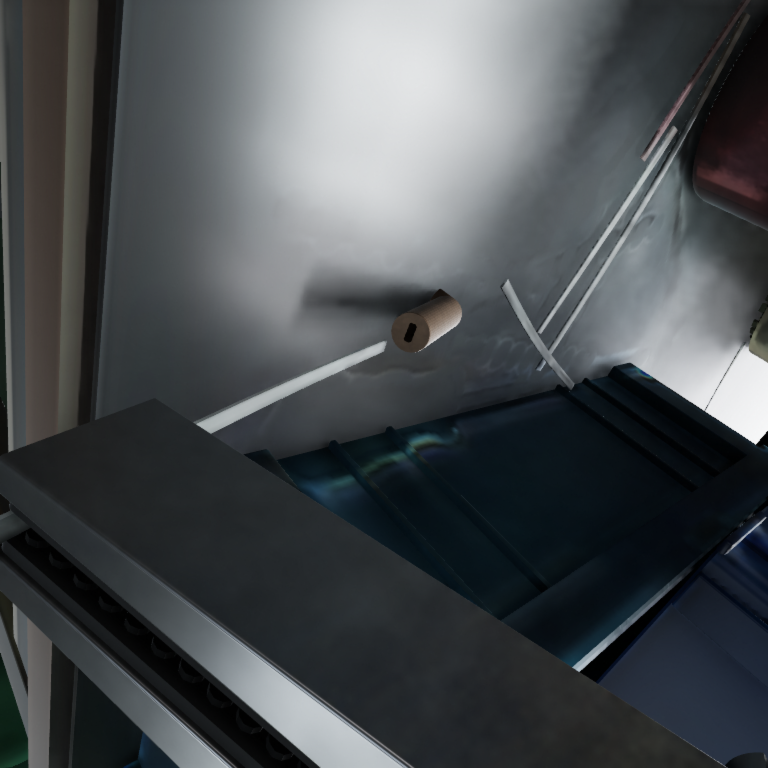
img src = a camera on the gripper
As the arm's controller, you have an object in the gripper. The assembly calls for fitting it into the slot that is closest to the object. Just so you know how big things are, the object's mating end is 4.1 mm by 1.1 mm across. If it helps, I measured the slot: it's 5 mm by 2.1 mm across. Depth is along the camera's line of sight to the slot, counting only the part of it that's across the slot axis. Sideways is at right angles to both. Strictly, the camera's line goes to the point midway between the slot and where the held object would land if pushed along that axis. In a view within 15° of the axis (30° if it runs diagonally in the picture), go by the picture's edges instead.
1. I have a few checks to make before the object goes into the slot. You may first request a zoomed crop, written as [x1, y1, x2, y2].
[350, 290, 450, 390]
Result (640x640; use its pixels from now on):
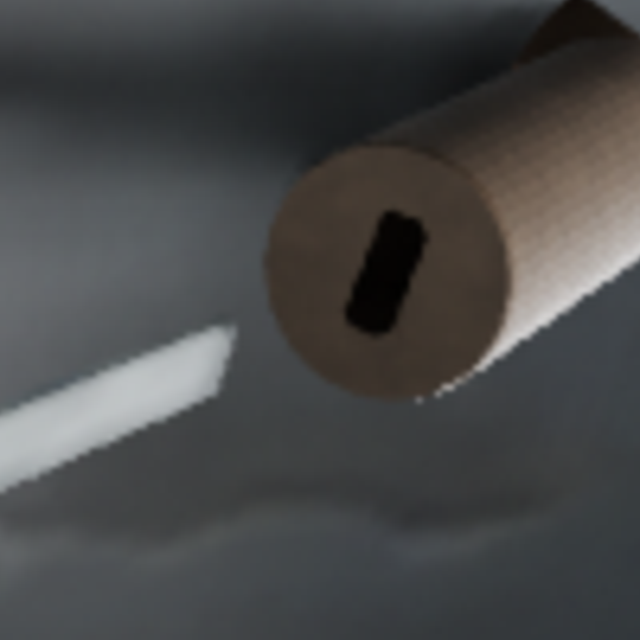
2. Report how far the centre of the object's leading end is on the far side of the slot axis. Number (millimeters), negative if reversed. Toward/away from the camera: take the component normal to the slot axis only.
7.5
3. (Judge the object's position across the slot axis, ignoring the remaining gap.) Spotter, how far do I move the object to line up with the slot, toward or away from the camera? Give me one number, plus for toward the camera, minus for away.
+7.5 mm
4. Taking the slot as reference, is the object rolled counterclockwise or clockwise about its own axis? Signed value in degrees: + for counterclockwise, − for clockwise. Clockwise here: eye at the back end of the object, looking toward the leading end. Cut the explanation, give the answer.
2
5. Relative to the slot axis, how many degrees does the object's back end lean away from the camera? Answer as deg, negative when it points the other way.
4
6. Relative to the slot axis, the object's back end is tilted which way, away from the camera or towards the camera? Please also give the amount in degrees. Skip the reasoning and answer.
Away, 4°
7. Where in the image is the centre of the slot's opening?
x=386, y=274
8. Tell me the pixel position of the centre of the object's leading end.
x=215, y=355
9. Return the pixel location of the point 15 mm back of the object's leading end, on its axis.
x=48, y=438
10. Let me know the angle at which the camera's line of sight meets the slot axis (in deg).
20°
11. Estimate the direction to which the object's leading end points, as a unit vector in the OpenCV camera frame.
[0.40, -0.25, 0.88]
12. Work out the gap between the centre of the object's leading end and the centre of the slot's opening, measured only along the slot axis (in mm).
1.2 mm
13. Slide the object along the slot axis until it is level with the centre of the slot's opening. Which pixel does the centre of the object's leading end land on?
x=225, y=349
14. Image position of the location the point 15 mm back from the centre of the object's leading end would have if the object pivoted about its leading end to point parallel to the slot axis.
x=74, y=434
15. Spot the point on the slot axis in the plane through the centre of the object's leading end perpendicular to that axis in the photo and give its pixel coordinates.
x=376, y=279
